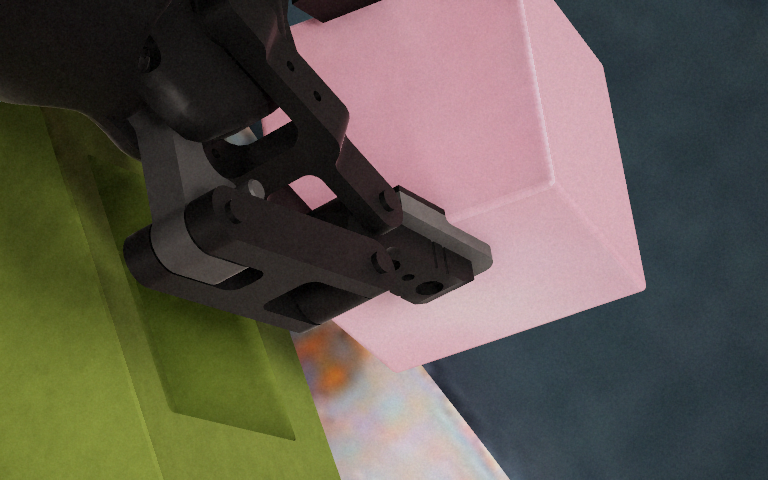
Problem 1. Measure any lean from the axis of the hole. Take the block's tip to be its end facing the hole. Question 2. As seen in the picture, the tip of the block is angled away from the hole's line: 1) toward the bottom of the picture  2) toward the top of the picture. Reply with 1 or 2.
2
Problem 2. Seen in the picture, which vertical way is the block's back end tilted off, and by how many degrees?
Down, 7°
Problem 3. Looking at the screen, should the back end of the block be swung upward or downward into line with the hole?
upward
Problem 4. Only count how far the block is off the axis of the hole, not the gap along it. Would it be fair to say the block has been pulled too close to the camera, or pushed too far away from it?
pushed
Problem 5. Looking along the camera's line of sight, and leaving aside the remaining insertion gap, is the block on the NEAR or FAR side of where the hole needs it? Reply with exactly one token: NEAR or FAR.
FAR
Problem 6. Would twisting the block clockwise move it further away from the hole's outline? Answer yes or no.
Yes
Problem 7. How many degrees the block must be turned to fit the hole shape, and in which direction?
12° counterclockwise
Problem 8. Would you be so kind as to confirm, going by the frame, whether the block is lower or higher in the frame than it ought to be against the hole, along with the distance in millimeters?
Higher, 5.3 mm
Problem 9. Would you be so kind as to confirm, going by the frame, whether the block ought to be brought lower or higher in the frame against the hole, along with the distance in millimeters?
Lower, 5.3 mm
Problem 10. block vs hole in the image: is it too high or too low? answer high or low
high
